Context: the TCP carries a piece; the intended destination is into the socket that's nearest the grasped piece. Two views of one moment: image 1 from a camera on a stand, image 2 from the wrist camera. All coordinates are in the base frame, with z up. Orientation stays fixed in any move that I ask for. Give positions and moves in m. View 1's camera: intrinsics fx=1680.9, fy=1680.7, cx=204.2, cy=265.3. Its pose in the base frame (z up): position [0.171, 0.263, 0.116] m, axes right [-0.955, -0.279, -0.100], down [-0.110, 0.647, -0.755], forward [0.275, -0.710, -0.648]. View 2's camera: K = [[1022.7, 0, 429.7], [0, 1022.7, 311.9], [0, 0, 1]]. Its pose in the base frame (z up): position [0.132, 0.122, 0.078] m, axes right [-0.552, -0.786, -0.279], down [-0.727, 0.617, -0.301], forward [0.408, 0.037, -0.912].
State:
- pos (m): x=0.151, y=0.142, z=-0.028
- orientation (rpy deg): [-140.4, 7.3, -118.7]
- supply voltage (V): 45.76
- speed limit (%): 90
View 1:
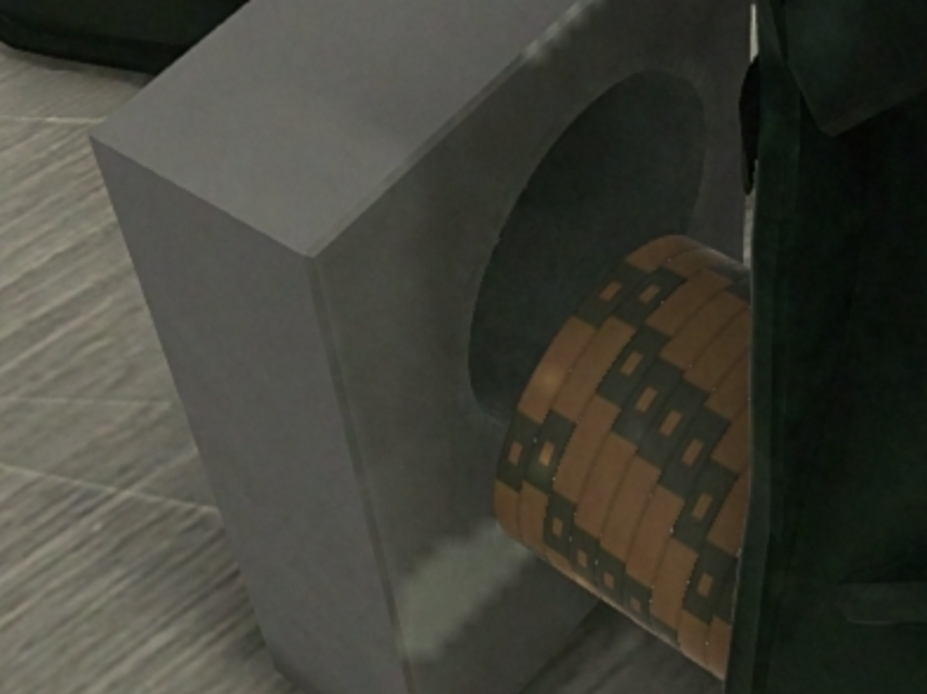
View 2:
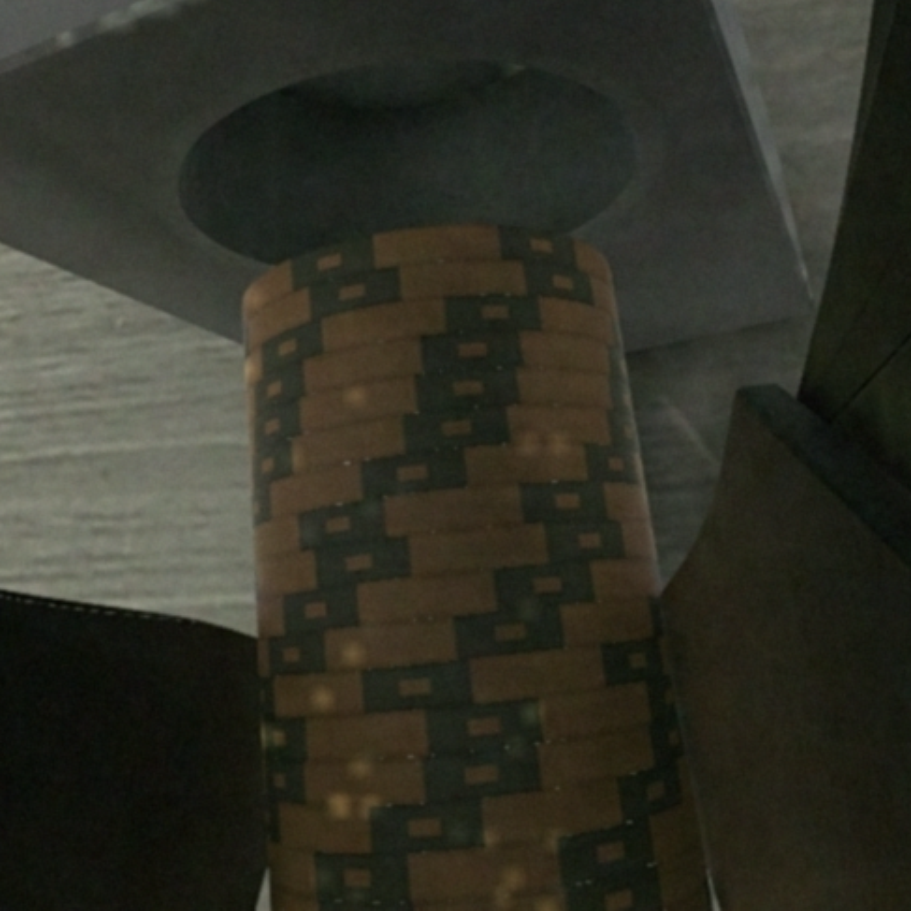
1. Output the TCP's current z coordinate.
-0.028
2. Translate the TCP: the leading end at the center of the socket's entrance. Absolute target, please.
x=0.153, y=0.137, z=-0.013
